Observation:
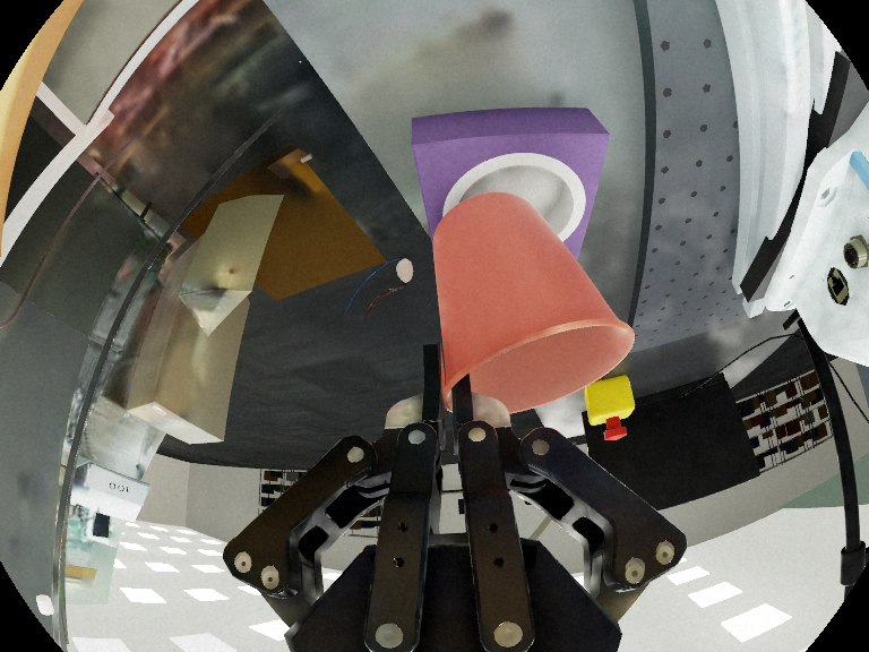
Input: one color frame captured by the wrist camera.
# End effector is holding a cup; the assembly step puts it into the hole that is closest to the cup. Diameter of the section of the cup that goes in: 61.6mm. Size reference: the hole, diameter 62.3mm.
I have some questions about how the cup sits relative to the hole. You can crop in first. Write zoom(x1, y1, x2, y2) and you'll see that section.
zoom(330, 110, 660, 440)
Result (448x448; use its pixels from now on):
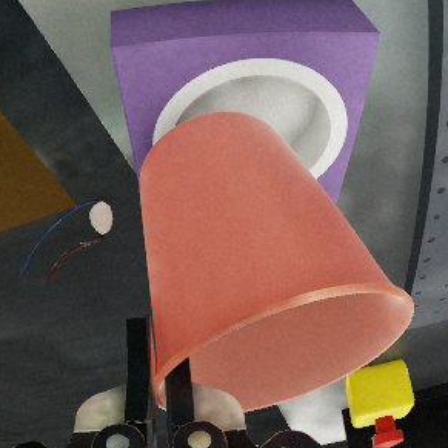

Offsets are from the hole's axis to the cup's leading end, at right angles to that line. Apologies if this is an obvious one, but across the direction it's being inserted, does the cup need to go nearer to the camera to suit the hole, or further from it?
nearer

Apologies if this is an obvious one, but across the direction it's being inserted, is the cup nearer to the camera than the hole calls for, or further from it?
further

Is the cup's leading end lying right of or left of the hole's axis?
Left

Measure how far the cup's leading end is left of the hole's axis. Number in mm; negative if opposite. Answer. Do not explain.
17.7

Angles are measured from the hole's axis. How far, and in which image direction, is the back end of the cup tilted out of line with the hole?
8.4° to the right

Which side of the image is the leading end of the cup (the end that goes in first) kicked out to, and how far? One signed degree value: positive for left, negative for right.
8.4°
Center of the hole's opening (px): [252, 142]
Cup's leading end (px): [211, 168]
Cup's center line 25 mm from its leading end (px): [231, 215]
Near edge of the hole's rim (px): [238, 77]
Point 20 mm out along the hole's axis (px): [264, 180]
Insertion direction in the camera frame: [-0.05, -0.87, 0.49]
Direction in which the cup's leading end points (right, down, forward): [-0.19, -0.83, 0.52]
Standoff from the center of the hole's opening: 4.6 mm
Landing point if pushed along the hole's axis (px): [210, 159]
